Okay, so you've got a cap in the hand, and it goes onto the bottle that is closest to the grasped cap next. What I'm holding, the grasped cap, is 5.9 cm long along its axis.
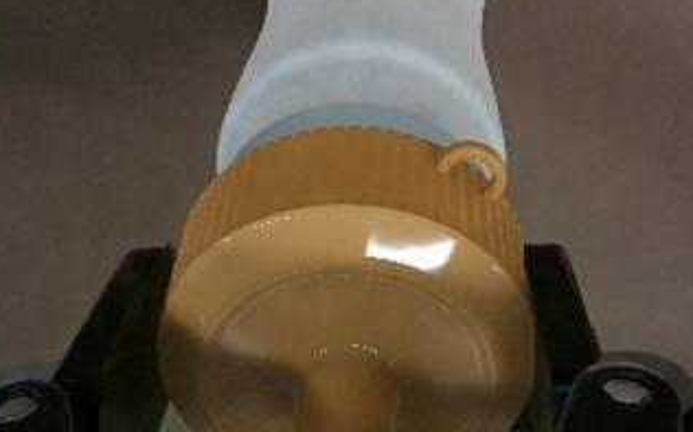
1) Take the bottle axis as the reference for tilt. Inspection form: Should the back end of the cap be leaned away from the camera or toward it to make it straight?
The back end should be leaned 4° toward the camera.
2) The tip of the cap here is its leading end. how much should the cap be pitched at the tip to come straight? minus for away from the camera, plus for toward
-4°
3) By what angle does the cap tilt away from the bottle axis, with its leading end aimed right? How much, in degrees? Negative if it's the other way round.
-1
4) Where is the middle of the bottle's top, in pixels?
(360, 182)
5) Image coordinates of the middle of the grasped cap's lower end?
(353, 269)
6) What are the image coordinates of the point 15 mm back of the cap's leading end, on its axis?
(349, 346)
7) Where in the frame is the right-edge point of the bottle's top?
(501, 194)
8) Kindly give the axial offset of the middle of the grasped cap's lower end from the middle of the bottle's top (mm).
23
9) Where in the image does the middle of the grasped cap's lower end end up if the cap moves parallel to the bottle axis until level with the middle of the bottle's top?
(360, 182)
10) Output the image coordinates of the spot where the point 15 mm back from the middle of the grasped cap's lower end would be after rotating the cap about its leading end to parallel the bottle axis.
(347, 340)
